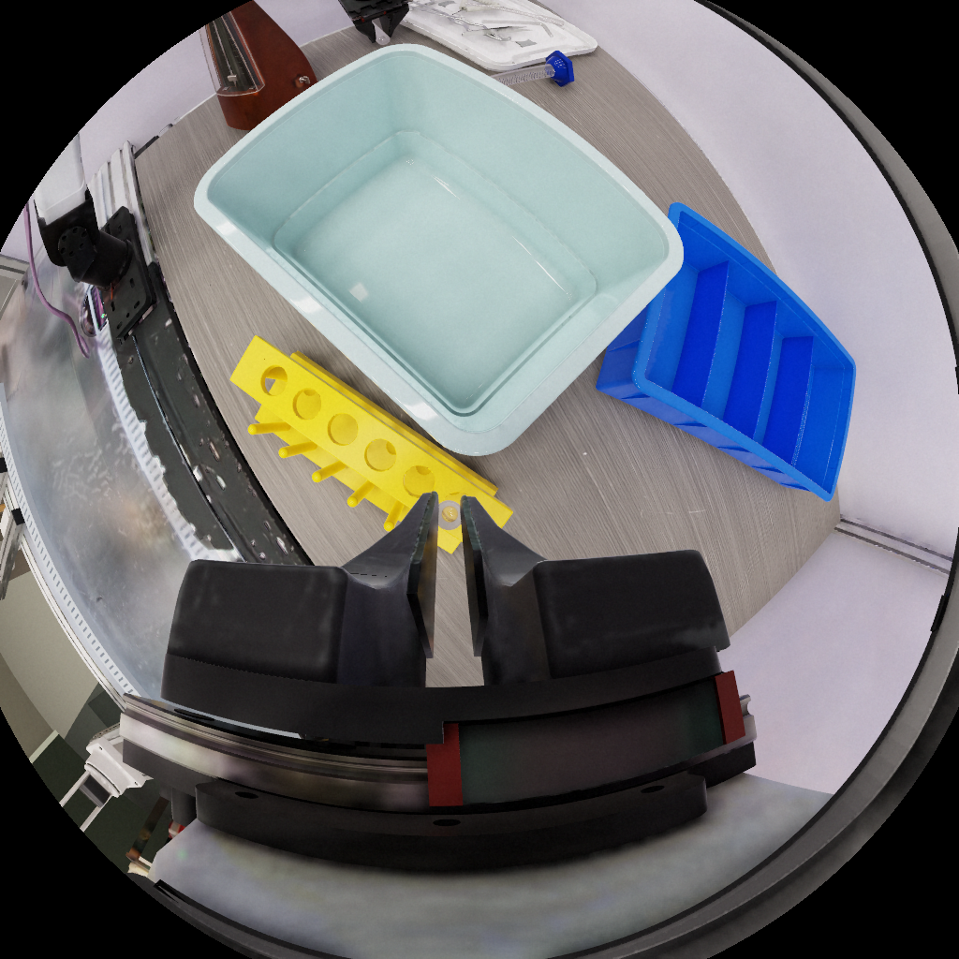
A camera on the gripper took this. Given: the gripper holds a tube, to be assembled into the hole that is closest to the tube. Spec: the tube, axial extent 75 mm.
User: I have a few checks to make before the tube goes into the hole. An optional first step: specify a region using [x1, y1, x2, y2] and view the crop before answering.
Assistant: [380, 460, 500, 580]
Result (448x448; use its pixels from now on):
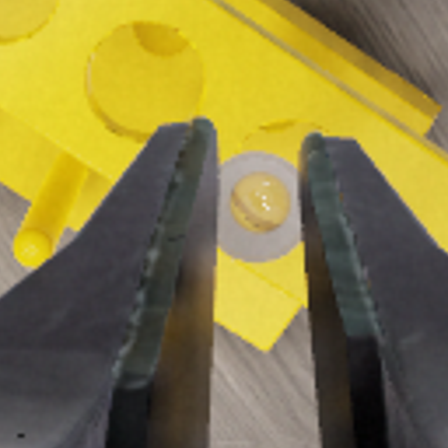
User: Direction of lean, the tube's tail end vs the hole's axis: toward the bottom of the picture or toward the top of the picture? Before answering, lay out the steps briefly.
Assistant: Leading end at (260, 202)
50 mm back along its center line: (258, 205)
If it were straight, that would be at (269, 305)
The difference has a component of 96.3 px toward the top of the picture
At about 7.57 px/mm, that's 96.3 / 7.57 = 12.7 mm
Its tail end leans asin(12.7 / 50) = 15° that way, so its leading end points toward the bottom of the picture
=> up
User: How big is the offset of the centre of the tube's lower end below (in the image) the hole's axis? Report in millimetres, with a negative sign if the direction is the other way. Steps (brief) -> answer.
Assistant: Leading end at (260, 202), hole at (289, 178)
Gap along the axis ≈ 30.3 mm
Pushed straight in, it lands at (256, 159)
Its miss has a component of 19.9 px toward the top of the picture
Scale that way ≈ 5.29 px/mm
Offset = 19.9 / 5.29 = 3.8 mm
=> -3.8
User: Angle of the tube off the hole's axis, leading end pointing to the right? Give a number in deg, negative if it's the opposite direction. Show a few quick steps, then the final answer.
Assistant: Leading end at (260, 202)
50 mm back along its center line: (258, 205)
If it were straight, that would be at (269, 305)
The difference has a component of 9.5 px to the left
At about 7.94 px/mm, that's 9.5 / 7.94 = 1.2 mm
Its tail end leans asin(1.2 / 50) = 1° that way, so its leading end points to the right
=> 1
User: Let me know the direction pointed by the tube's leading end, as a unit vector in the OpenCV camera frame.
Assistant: [-0.07, 0.09, 0.99]
